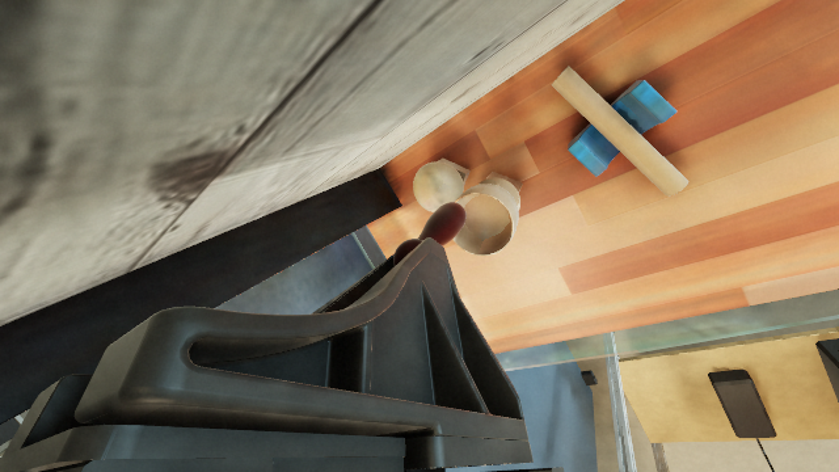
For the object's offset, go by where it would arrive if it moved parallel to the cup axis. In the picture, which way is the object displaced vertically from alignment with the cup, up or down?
Up

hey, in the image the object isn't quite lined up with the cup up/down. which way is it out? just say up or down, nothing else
up

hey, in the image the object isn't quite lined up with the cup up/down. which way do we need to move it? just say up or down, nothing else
down

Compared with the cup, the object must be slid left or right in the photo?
Right
